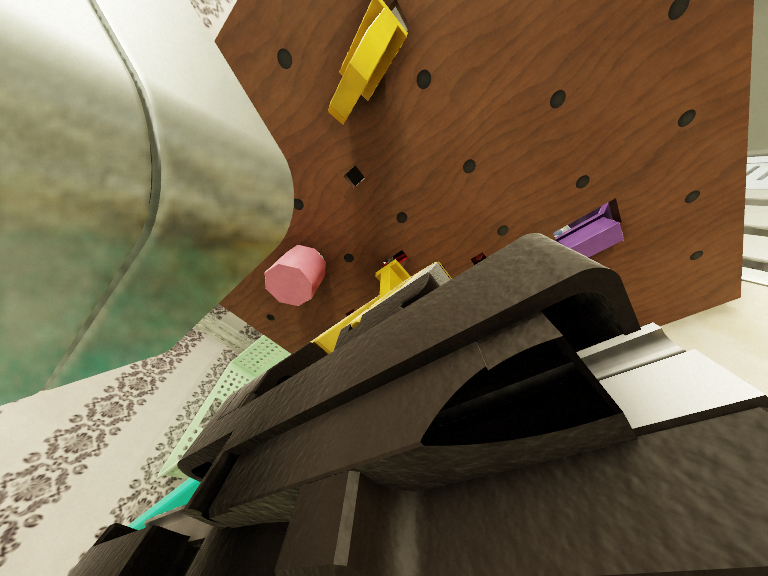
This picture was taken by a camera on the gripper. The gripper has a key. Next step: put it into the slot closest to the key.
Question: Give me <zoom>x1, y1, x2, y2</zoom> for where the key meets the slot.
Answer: <zoom>350, 220, 450, 320</zoom>
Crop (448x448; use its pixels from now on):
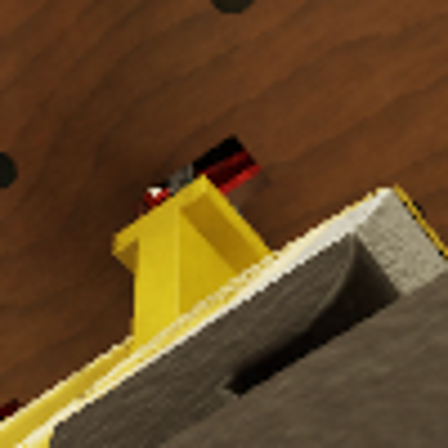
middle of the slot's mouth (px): (200, 194)
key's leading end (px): (214, 210)
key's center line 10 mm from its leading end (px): (216, 250)
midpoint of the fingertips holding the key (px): (230, 356)
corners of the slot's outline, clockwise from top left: (128, 207), (234, 133), (273, 181), (167, 251)
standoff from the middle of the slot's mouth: 1.1 mm
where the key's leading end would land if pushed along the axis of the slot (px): (214, 207)
